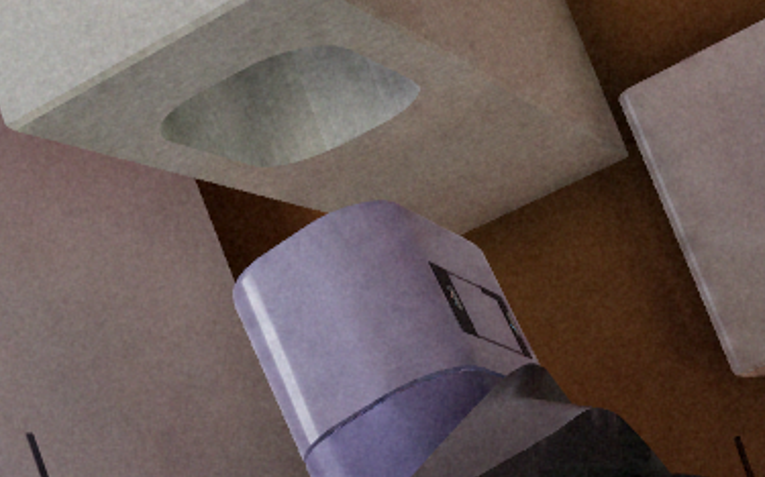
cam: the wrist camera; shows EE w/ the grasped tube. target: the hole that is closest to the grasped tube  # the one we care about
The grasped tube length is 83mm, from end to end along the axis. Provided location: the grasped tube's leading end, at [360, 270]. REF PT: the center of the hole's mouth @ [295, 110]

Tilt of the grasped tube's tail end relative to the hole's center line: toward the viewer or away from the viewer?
Toward
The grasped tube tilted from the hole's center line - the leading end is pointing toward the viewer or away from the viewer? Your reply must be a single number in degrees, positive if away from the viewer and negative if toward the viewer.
10
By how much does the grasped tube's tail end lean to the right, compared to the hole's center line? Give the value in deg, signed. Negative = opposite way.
4
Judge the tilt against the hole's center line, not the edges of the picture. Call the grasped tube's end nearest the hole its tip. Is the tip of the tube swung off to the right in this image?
No.
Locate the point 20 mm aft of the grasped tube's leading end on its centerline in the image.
[435, 428]
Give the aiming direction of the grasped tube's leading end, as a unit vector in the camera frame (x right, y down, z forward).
[-0.38, -0.86, 0.33]
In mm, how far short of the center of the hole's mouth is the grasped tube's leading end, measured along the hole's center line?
19.7 mm
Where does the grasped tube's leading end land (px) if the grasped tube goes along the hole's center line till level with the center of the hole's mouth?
[299, 109]
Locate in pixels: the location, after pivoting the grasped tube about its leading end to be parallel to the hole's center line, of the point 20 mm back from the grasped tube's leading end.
[423, 439]
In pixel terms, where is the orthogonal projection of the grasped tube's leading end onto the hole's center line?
[356, 272]
